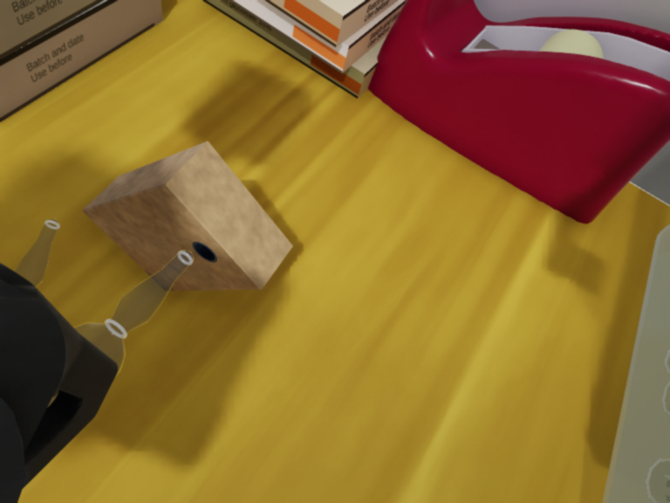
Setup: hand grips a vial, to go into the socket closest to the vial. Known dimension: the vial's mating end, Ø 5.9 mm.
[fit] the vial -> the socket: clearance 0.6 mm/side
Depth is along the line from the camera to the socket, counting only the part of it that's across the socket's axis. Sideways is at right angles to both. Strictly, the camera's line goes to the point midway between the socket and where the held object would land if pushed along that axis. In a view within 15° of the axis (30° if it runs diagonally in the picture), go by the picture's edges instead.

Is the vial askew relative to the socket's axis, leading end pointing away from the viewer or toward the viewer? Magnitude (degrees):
8 degrees away
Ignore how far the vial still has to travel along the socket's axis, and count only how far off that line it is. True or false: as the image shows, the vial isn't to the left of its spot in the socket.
False
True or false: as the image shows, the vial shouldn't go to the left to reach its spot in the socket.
True
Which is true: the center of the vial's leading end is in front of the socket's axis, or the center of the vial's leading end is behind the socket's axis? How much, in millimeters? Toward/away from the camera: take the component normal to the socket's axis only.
3 mm behind
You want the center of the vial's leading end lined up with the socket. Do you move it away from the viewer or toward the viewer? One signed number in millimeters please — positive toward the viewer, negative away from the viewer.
3
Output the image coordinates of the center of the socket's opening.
(204, 252)
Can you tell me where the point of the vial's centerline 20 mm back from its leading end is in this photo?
(146, 297)
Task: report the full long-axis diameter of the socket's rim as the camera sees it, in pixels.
24
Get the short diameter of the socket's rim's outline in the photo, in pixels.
10
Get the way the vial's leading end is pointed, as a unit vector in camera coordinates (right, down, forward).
[0.44, -0.63, 0.64]
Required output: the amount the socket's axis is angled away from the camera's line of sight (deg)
67
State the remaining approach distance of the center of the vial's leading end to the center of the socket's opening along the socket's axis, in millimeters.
1 mm
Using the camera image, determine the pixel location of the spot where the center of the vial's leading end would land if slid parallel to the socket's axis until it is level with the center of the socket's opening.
(193, 248)
